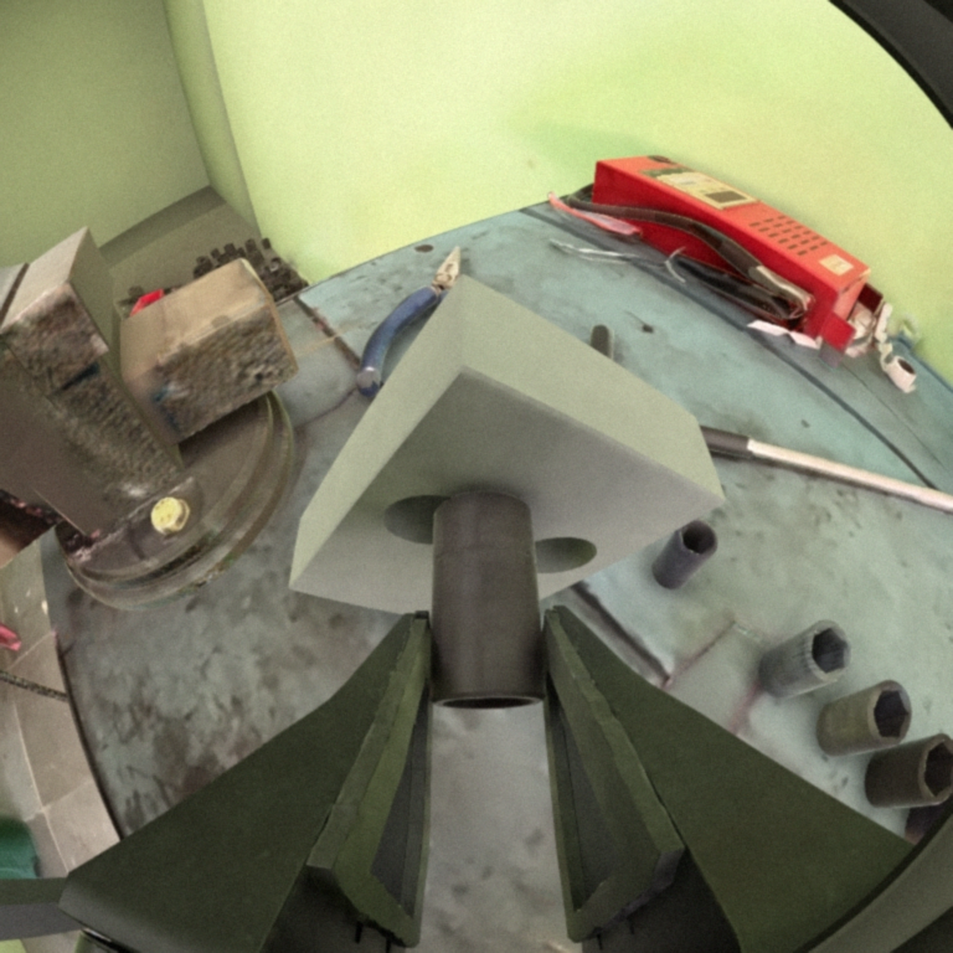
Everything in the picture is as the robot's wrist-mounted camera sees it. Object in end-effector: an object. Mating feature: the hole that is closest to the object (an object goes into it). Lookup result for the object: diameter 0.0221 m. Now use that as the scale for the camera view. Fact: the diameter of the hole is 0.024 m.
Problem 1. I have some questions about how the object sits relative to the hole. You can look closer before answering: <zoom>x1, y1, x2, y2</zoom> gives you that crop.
<zoom>310, 410, 740, 840</zoom>
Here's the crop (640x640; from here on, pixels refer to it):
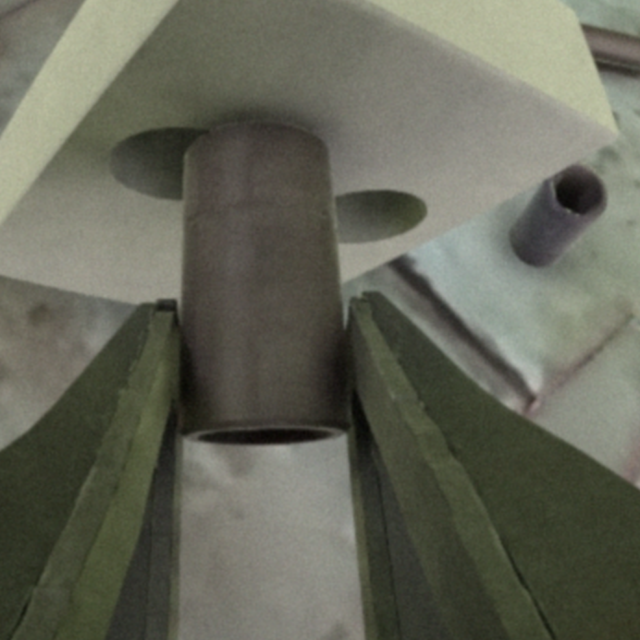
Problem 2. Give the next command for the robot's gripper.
Shift the object 11.8 mm left and 5.9 mm farther from the camera. Then push it straight in.
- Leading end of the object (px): (257, 156)
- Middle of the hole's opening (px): (181, 167)
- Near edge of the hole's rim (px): (178, 127)
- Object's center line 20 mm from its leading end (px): (260, 278)
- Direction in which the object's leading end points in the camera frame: [-0.02, -0.82, 0.58]
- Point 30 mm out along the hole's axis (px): (177, 349)
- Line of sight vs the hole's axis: 61°
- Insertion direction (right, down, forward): [-0.02, -0.82, 0.57]
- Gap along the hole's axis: 1.2 mm
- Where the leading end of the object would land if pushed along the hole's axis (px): (257, 149)
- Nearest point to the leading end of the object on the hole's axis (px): (181, 174)
